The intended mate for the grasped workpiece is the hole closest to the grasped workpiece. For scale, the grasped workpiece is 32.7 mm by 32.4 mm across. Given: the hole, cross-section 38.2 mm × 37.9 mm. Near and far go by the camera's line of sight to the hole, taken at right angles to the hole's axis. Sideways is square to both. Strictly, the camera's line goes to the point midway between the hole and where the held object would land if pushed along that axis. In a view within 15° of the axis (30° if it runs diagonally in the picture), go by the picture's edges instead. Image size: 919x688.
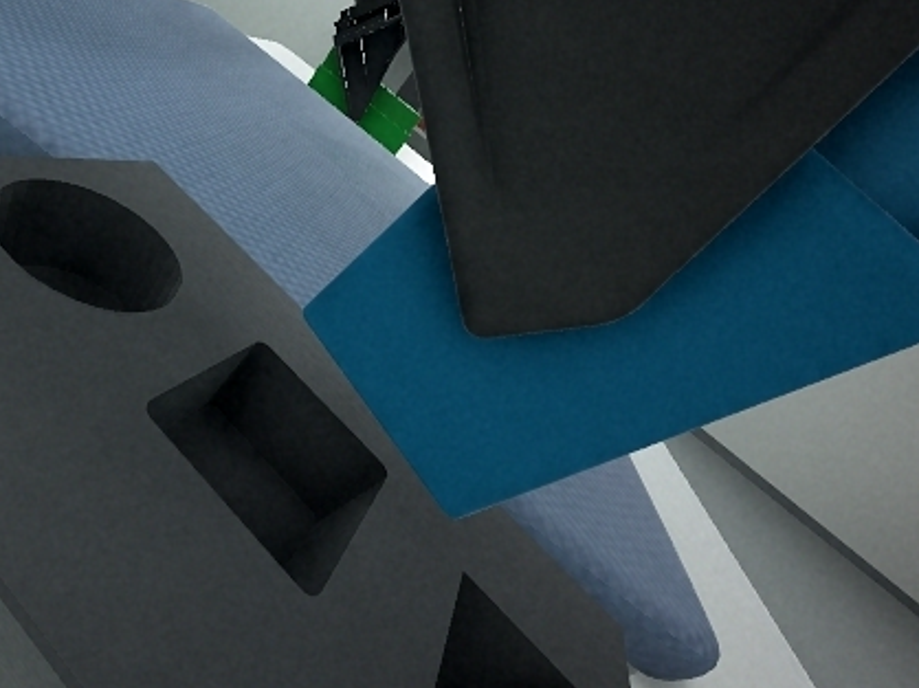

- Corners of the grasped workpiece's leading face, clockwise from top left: (295, 309), (395, 285), (514, 436), (452, 526)
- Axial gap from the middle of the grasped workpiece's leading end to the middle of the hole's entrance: 23.6 mm

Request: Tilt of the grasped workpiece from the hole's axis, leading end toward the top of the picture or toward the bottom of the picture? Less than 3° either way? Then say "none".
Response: Up
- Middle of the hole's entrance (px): (282, 443)
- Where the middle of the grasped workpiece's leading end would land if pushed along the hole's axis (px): (318, 458)
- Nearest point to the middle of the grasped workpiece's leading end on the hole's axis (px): (377, 358)

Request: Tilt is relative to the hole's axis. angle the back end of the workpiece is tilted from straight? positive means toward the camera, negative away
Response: +2°
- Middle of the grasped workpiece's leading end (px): (417, 380)

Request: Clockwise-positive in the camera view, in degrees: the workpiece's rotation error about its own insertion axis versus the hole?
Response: 9°

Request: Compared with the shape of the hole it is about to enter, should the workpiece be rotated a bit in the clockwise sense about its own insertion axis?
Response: No
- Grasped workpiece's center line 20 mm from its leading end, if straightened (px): (544, 280)
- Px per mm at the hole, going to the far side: 3.6

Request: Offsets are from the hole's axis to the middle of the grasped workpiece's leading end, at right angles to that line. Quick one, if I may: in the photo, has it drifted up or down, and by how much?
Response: Down, 6.1 mm

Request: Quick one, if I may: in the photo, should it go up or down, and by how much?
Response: Up, 6.1 mm

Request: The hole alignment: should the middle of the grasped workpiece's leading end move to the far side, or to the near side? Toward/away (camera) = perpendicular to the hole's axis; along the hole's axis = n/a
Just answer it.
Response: Near side
